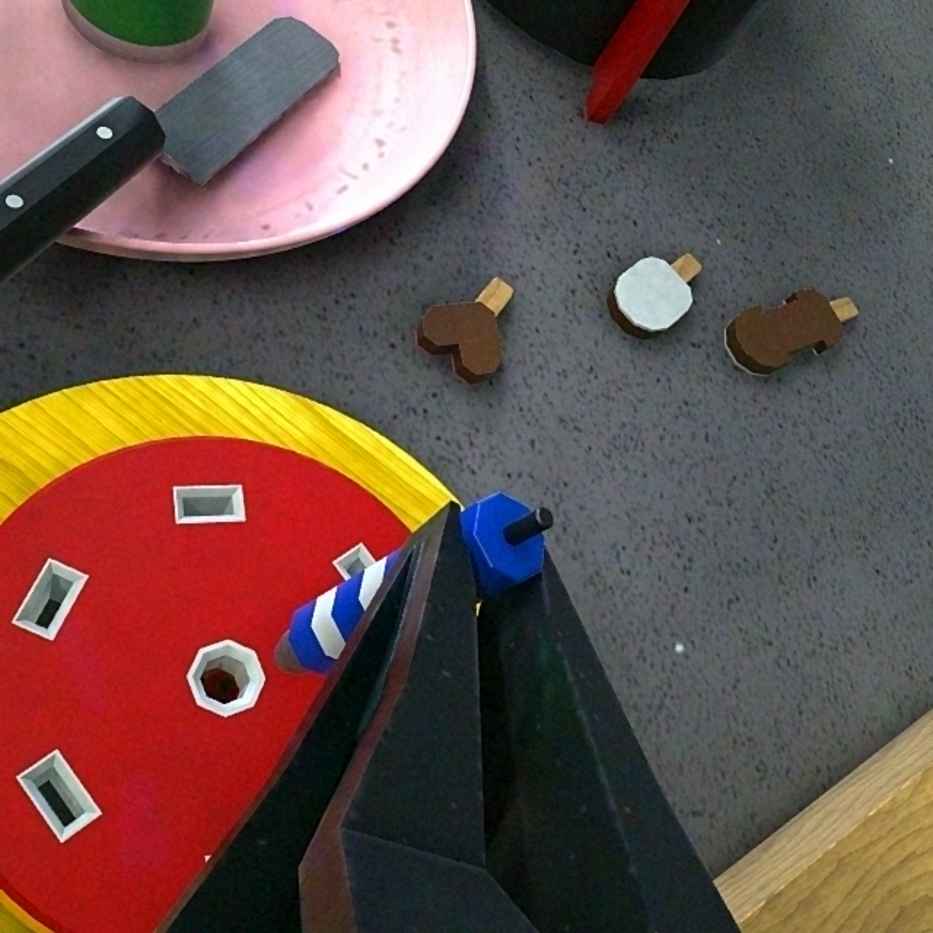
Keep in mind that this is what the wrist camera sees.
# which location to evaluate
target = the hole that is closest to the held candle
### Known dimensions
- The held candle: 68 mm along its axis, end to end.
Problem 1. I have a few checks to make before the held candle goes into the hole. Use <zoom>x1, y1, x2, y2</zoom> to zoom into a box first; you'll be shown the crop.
<zoom>70, 550, 360, 840</zoom>
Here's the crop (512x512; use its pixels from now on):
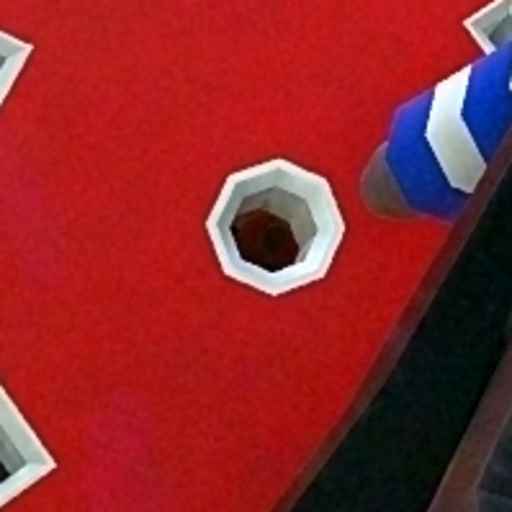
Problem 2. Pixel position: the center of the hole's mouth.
(276, 226)
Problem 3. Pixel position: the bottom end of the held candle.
(385, 190)
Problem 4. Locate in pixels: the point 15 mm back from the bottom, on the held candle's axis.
(464, 146)
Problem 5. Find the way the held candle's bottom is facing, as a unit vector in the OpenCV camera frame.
[-0.60, 0.39, 0.70]
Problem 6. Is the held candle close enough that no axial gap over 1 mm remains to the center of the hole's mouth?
no
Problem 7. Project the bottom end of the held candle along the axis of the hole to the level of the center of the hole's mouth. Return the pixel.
(324, 255)
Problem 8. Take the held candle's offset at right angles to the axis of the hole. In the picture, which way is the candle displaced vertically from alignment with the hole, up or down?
Down
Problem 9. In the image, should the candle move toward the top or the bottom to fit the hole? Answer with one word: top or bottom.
top
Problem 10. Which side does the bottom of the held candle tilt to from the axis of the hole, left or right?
left
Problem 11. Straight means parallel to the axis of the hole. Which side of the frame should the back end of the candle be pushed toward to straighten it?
Left
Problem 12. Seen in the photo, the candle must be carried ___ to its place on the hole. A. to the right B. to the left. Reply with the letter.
B
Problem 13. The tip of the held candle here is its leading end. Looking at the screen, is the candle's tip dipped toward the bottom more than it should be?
Yes
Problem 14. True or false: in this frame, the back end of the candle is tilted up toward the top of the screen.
True
